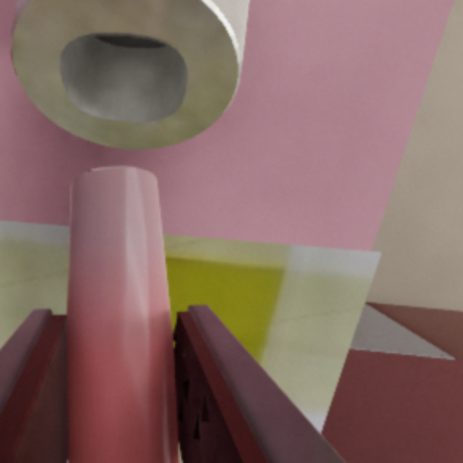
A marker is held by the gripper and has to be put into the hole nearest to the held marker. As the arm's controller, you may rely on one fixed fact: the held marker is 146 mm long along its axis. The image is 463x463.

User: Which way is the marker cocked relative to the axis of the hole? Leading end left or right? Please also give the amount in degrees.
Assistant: 10° left

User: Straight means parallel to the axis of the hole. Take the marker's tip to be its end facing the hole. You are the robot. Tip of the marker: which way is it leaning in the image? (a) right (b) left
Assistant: b

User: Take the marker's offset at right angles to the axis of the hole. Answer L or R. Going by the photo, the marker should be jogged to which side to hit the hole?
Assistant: L

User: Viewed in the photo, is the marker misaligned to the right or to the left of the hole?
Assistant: Right

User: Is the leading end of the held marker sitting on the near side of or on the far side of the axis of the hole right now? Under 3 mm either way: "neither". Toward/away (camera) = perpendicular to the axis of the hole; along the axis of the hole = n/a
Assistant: Far side

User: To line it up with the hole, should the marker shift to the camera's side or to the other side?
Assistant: the camera's side
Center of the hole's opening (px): (123, 83)
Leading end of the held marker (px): (113, 180)
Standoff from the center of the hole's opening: 15 mm
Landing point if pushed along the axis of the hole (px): (124, 106)
